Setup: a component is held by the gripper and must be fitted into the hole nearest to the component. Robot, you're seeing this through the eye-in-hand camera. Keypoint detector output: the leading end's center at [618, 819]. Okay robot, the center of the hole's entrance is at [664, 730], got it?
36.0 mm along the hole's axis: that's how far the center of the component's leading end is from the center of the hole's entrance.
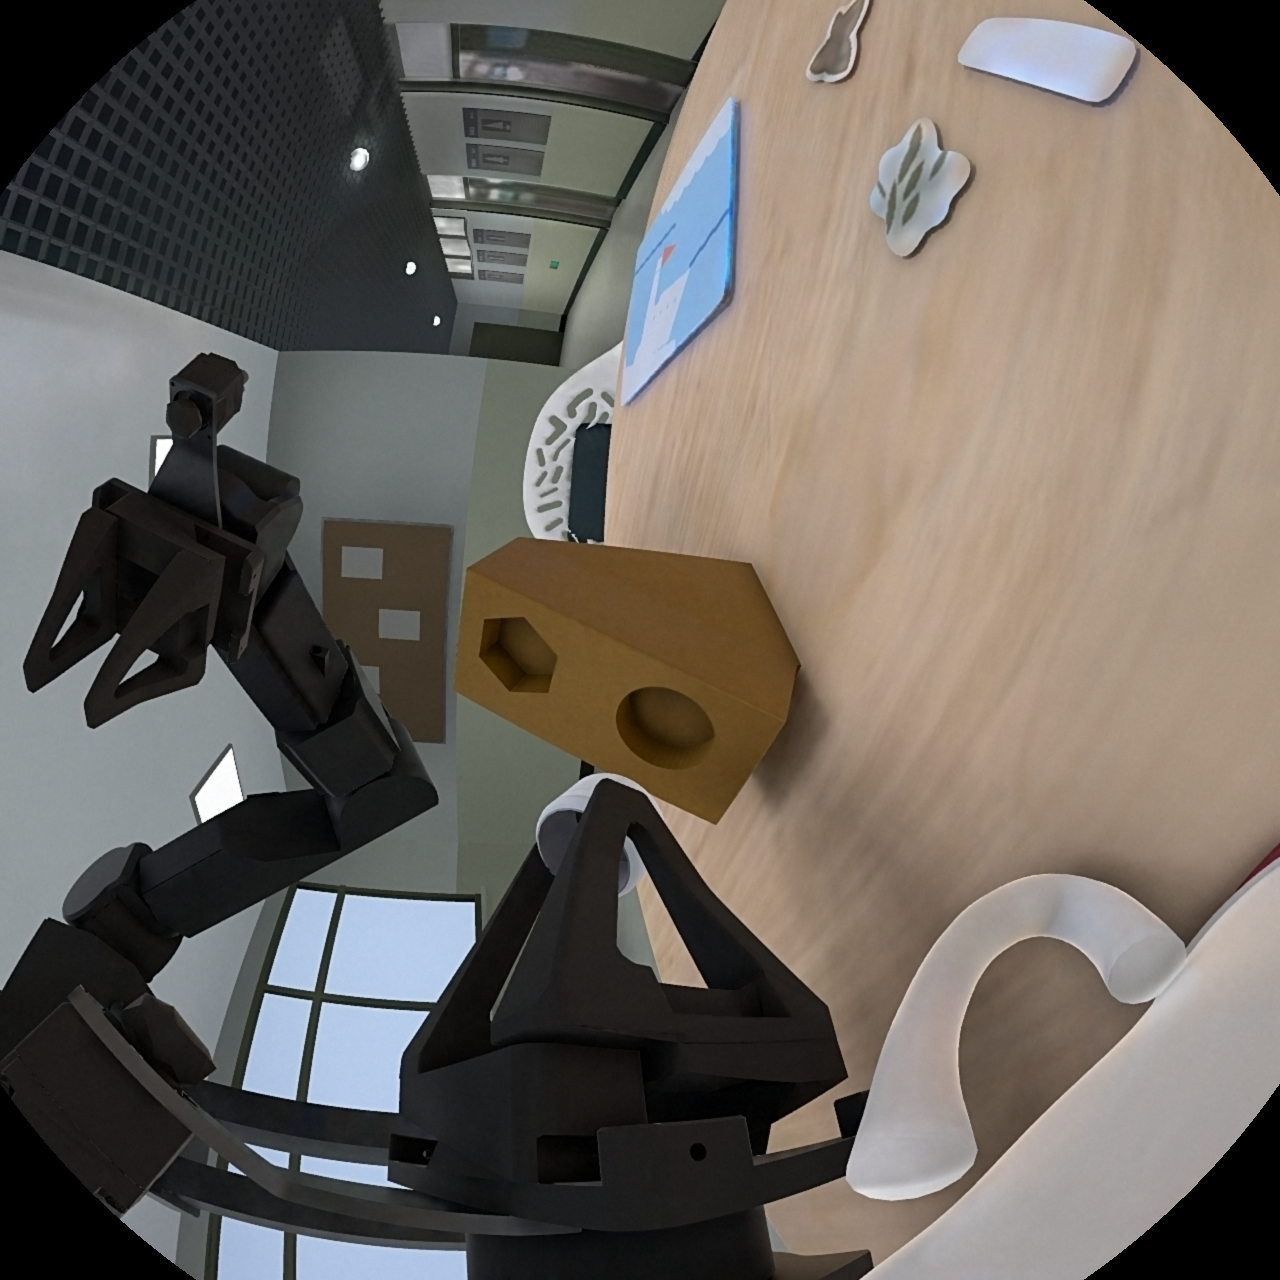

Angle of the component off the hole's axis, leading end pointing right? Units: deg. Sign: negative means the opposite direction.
11

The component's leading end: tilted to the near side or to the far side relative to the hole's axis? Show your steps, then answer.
Leading end at [618, 819]
10 mm back along its center line: [602, 835]
If it were straight, that would be at [605, 843]
The difference has a component of 4.5 px to the near side
At about 1.96 px/mm, that's 4.5 / 1.96 = 2.3 mm
Its tail end leans asin(2.3 / 10) = 13° that way, so its leading end points to the far side
=> Far side

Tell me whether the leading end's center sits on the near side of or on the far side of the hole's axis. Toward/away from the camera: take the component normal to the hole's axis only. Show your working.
Leading end at [618, 819], hole at [664, 730]
Gap along the axis ≈ 36.0 mm
Pushed straight in, it lands at [656, 746]
Its miss has a component of 17.7 px to the far side
Scale that way ≈ 2.14 px/mm
Offset = 17.7 / 2.14 = 8.3 mm
=> Far side

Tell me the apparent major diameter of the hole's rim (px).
103

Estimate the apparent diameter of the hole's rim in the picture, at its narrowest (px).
77

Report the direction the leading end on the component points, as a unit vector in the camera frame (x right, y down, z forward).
[0.42, -0.18, 0.89]
